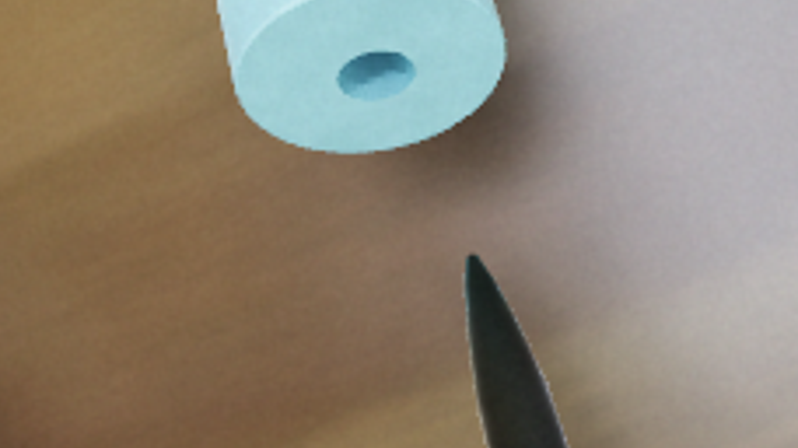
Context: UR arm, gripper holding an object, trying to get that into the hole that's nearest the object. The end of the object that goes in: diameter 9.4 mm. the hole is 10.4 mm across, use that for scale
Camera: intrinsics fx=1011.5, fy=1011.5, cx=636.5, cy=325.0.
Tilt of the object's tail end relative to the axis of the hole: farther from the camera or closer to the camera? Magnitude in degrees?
Closer, 13 deg
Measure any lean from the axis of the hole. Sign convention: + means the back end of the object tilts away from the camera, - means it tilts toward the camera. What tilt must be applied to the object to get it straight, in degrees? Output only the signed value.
+13
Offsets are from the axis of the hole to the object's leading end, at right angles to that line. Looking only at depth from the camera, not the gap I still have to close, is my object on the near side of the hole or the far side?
It's on the far side.
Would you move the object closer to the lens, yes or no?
Yes
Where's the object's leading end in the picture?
(471, 255)
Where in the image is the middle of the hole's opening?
(376, 76)
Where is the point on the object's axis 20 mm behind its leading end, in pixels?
(504, 367)
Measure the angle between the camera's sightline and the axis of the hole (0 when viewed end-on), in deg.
53 deg
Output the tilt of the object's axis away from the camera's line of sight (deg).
50 deg
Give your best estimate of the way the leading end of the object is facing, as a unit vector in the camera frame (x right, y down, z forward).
[-0.31, -0.78, 0.54]
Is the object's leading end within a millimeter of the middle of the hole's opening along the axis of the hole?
No
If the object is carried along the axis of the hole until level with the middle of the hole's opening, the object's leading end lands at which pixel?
(437, 136)
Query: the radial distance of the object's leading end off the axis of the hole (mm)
18 mm
